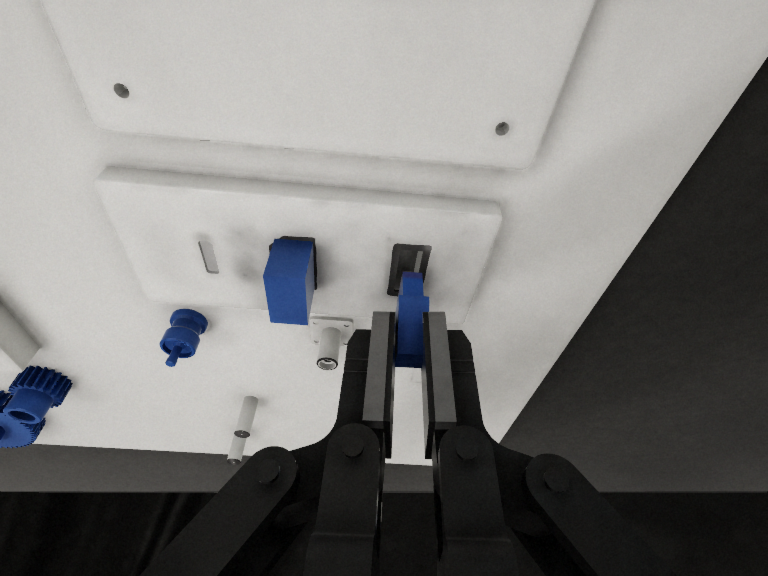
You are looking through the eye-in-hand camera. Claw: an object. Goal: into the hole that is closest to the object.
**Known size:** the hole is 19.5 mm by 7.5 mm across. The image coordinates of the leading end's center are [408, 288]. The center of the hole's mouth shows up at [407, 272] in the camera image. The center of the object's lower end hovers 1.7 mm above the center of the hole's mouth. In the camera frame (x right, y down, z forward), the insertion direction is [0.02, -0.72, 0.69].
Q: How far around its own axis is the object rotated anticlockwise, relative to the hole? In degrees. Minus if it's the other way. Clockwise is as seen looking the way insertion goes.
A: 1

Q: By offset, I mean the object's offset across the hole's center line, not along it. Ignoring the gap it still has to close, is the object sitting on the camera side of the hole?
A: No

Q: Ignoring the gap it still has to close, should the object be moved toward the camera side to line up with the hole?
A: Yes

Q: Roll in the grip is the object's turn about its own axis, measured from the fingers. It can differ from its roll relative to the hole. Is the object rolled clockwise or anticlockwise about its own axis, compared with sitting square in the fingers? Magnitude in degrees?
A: Clockwise, 6 degrees

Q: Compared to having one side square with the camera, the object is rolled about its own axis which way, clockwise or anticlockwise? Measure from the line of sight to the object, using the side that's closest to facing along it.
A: Clockwise

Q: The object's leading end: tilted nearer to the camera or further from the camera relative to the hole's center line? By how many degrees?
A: Nearer, 10 degrees

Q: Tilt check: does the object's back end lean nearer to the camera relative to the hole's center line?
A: No

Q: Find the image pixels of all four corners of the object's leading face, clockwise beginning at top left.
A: [402, 271], [422, 272], [414, 303], [396, 302]

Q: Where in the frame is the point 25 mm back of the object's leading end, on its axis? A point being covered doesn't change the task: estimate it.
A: [410, 356]

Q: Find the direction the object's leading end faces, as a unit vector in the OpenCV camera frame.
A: [0.02, -0.83, 0.56]

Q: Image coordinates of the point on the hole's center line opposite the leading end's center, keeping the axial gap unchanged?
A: [407, 275]

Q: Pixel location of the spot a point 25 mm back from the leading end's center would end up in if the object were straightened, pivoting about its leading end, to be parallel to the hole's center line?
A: [410, 349]

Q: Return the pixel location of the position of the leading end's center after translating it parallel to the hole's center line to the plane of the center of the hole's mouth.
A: [408, 284]
